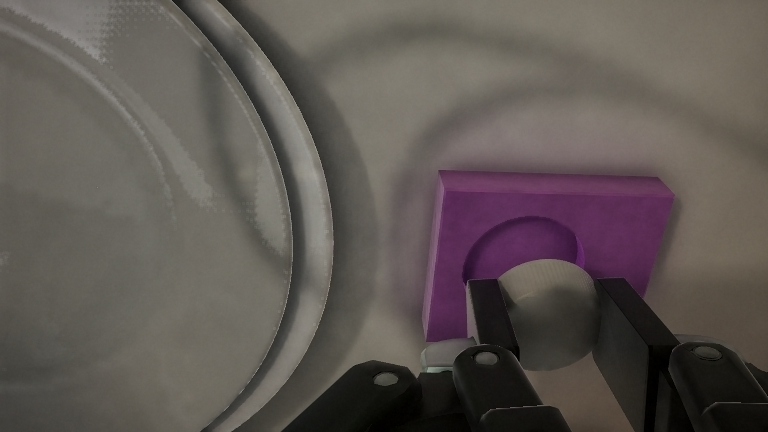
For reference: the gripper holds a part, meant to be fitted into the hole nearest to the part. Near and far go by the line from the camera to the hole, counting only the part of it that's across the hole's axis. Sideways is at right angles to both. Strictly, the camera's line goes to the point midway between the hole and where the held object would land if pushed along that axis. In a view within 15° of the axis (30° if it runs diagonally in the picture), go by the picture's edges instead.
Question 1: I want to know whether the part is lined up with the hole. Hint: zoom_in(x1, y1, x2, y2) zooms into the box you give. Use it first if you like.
zoom_in(440, 170, 650, 380)
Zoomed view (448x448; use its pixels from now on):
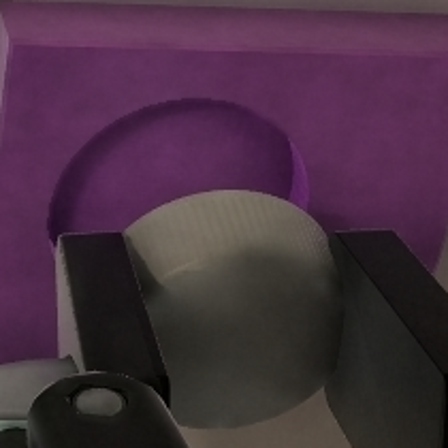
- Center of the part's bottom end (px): (211, 288)
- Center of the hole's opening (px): (178, 213)
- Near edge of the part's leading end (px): (172, 199)
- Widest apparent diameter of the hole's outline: 266 px
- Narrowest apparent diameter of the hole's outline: 213 px
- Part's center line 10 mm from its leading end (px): (232, 345)
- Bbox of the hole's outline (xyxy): [48, 98, 308, 319]
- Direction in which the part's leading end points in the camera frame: [-0.04, -0.53, 0.84]
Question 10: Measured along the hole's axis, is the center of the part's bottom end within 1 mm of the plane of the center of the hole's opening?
No
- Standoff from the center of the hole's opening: 18.6 mm
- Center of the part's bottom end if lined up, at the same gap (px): (216, 300)
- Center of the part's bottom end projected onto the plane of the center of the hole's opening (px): (173, 202)
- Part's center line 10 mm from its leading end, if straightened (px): (235, 341)
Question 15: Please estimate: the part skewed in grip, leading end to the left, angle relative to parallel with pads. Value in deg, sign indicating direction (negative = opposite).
3
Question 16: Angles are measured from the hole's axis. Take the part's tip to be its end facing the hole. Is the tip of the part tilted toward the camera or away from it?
toward
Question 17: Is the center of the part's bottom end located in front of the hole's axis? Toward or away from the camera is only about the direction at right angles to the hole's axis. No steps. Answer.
Yes
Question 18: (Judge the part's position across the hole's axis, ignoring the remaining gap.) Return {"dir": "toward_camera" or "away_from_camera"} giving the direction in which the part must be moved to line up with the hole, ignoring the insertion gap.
{"dir": "away_from_camera"}
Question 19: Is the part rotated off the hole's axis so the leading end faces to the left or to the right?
Right
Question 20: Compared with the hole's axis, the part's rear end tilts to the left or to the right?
Left
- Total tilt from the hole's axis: 4°
